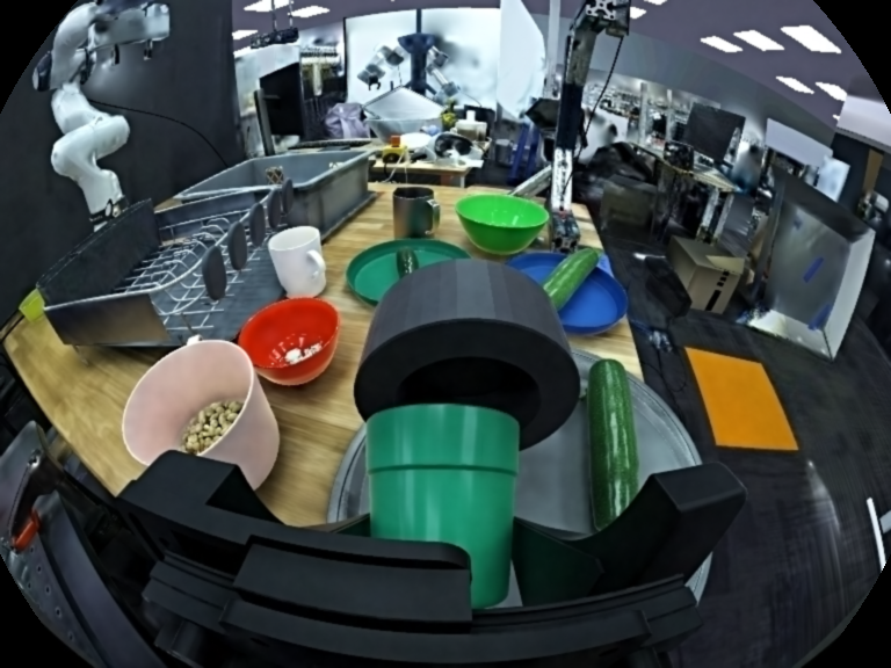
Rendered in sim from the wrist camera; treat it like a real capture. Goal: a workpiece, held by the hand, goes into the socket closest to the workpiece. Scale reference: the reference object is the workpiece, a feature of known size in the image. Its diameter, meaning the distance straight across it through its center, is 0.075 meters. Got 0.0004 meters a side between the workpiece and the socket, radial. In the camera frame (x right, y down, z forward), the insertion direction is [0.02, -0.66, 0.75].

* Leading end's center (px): (442, 429)
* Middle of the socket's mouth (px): (467, 408)
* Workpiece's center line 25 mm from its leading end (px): (442, 479)
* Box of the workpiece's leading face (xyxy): [366, 402, 519, 447]
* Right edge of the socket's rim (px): (540, 407)
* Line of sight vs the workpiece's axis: 73 degrees
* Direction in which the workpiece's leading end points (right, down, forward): [0.01, -0.84, 0.54]
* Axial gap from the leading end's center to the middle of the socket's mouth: 12 mm
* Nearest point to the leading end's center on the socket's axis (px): (468, 428)
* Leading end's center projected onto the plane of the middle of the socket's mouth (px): (443, 410)
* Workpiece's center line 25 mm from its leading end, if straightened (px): (441, 475)

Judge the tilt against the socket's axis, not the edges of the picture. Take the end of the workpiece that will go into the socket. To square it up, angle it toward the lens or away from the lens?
Away from the lens

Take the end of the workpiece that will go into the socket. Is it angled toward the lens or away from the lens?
Toward the lens

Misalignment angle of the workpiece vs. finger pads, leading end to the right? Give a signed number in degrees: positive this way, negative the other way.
-1
